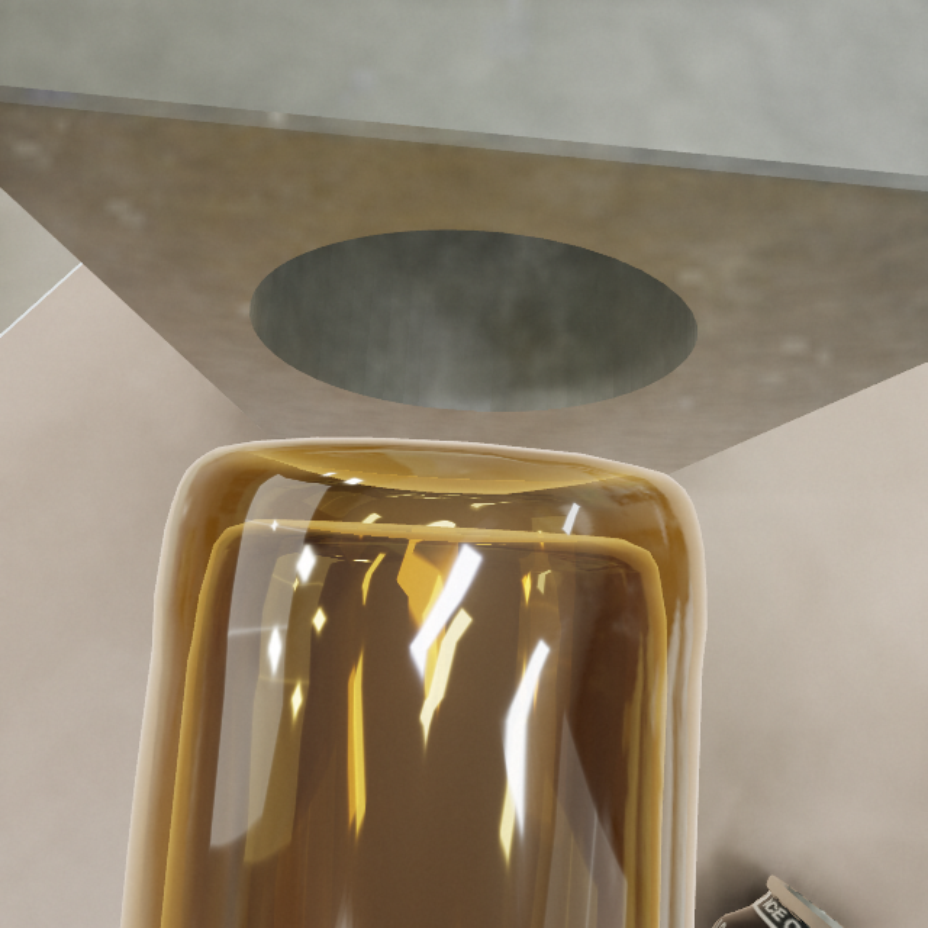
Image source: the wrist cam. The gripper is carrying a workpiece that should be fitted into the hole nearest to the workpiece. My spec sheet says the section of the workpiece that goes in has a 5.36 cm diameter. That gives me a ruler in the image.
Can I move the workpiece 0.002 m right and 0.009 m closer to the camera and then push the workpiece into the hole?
Not yet. That move goes the wrong way. Swing the workpiece's rear end 6° closer to the camera, pivoting on its leading end. Move the workpiece 0.002 m right and 0.009 m farther from the camera. Then slide it straight in.
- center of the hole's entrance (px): (469, 352)
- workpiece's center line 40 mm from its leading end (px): (419, 852)
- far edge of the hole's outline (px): (463, 411)
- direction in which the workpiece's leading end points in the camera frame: [0.06, -0.99, 0.09]
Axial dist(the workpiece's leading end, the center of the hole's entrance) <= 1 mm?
no
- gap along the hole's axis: 0.017 m
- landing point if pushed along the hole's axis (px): (451, 320)
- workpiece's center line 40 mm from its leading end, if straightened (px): (415, 872)
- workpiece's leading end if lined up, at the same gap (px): (462, 479)
